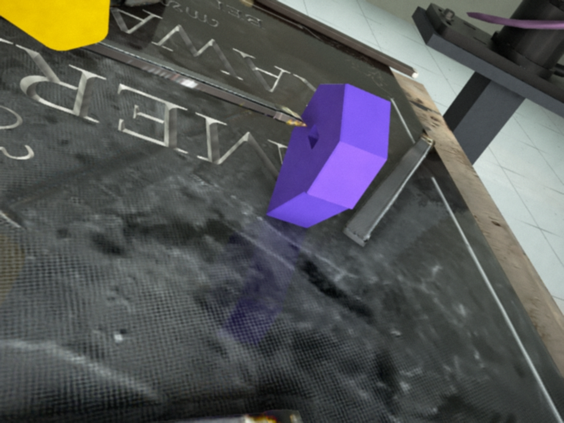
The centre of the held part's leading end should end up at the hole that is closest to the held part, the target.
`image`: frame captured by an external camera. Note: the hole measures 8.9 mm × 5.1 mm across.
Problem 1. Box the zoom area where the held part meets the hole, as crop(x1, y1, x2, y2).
crop(220, 50, 350, 180)
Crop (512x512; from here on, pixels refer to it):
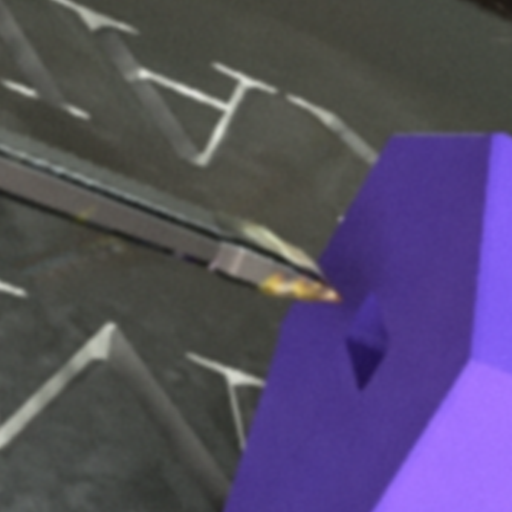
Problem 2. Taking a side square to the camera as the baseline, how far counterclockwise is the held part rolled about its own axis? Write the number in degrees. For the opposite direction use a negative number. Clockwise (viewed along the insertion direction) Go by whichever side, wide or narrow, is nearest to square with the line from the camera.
-15
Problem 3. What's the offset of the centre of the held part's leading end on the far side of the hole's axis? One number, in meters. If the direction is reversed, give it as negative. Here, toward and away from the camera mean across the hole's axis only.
-0.0001
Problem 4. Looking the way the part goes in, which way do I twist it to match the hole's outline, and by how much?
Clockwise, 10°
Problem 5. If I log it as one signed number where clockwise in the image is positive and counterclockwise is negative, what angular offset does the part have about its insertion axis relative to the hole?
-10°
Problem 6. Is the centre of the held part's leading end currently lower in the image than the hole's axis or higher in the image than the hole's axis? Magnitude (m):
0.0031 m higher
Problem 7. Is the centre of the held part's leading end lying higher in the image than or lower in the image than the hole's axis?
higher
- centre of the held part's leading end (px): [331, 285]
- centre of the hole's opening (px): [366, 340]
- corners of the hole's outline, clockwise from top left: [373, 286], [391, 344], [360, 394], [343, 335]
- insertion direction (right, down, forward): [0.88, 0.29, 0.37]
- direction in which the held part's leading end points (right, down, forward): [0.88, 0.27, 0.38]
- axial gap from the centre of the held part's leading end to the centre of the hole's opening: 0.0046 m
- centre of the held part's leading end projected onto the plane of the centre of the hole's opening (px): [381, 305]
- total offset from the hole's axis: 0.0031 m
